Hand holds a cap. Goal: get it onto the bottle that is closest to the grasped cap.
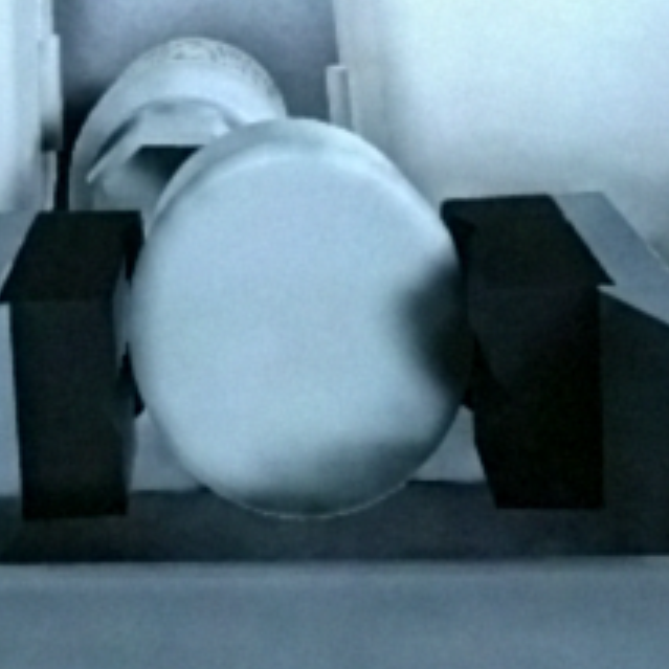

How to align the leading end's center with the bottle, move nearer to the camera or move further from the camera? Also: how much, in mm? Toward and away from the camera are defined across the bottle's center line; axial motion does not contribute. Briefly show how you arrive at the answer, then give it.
Leading end at [289, 271], bottle at [173, 229]
Gap along the axis ≈ 17.6 mm
Pushed straight on, it lands at [281, 213]
Its miss has a component of 21.8 px nearer to the camera
Scale that way ≈ 8.68 px/mm
Offset = 21.8 / 8.68 = 2.5 mm
Final answer: 2.5 mm further
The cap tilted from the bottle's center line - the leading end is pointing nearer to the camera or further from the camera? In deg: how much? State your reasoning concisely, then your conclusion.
Leading end at [289, 271]
10 mm back along its center line: [297, 307]
If it were straight, that would be at [296, 315]
The difference has a component of 7.8 px nearer to the camera
At about 11.96 px/mm, that's 7.8 / 11.96 = 0.7 mm
Its back end leans asin(0.7 / 10) = 4° that way, so its leading end points further from the camera
Final answer: 4 degrees further
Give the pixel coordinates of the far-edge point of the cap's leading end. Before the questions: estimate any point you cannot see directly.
[285, 435]
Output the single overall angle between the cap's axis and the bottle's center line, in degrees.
4
